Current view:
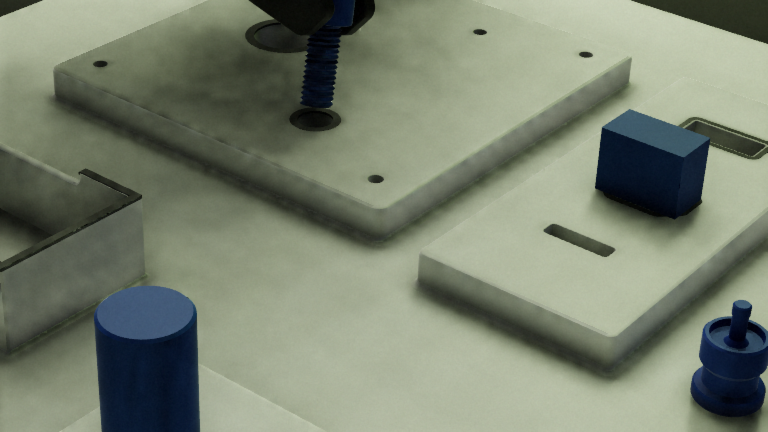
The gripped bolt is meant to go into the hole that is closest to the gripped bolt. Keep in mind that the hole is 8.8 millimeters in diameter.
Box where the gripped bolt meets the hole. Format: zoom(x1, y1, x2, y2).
zoom(240, 0, 400, 160)
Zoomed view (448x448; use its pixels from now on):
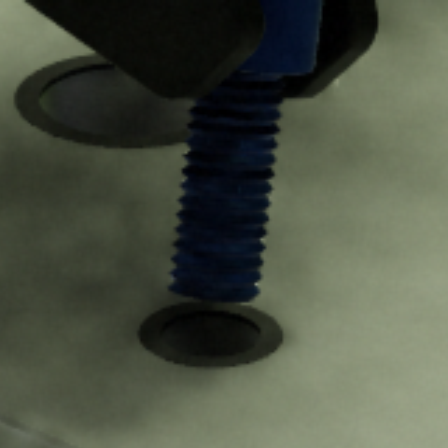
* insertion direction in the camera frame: [-0.03, 0.86, 0.51]
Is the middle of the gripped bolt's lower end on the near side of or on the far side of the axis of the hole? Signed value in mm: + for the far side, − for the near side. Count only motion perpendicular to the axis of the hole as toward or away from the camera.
0.6
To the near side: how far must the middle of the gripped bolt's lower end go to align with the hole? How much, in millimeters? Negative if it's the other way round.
0.6
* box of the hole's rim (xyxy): [160, 310, 261, 357]
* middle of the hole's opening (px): (210, 333)
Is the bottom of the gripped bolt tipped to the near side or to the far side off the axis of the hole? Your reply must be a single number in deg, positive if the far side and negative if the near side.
-18.2
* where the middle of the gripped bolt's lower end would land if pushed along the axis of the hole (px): (212, 330)
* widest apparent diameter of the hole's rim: 101 px
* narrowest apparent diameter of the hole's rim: 47 px
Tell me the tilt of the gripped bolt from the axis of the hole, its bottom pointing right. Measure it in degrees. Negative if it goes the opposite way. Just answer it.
-5.9
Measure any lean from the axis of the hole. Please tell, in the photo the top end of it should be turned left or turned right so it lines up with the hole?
left
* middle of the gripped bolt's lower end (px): (213, 294)
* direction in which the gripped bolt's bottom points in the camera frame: [-0.13, 0.97, 0.21]
